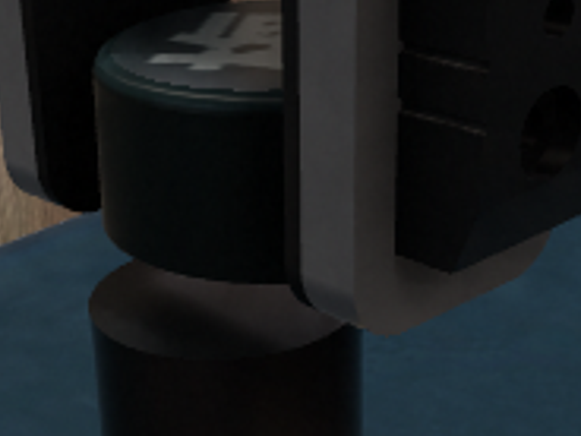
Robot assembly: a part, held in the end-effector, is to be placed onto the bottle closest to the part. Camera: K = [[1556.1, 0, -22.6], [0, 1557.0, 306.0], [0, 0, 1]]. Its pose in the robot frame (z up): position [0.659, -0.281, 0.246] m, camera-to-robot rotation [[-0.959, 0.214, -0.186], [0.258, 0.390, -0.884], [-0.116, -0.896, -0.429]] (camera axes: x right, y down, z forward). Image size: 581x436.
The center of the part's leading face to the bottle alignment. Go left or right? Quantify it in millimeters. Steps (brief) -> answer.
Lower end at (279, 213), bottle at (223, 295)
Gap along the axis ≈ 8.6 mm
Pushed straight on, it lands at (282, 304)
Its miss has a component of 58.7 px right
Scale that way ≈ 11.57 px/mm
Offset = 58.7 / 11.57 = 5.1 mm
=> left, 5.1 mm
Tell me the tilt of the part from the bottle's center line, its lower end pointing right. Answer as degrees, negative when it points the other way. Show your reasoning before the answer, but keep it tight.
Lower end at (279, 213)
10 mm back along its center line: (277, 99)
If it were straight, that would be at (275, 100)
The difference has a component of 2.4 px right
At about 12.48 px/mm, that's 2.4 / 12.48 = 0.2 mm
Its top leans asin(0.2 / 10) = 1° that way, so its lower end points left
=> -1
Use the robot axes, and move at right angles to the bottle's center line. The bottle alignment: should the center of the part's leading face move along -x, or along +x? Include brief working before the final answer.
Move right ≈ -5.1 mm, along [-0.92, 0.39, 0.00]
Move to the far side ≈ 2.4 mm, along [-0.39, -0.92, 0.00]
x: -5.1 × -0.92 + 2.4 × -0.39 = 3.8 mm
=> +x
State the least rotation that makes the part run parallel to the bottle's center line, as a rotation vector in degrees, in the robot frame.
[-1, 1, 0]
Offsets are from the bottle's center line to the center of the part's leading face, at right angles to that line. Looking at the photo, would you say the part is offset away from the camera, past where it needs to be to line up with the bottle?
No
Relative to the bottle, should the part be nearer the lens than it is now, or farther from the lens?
Farther
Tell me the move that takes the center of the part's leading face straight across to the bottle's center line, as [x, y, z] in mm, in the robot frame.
[3.8, -4.2, 0.0]
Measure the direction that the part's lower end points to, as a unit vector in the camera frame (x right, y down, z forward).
[0.09, 0.90, 0.42]
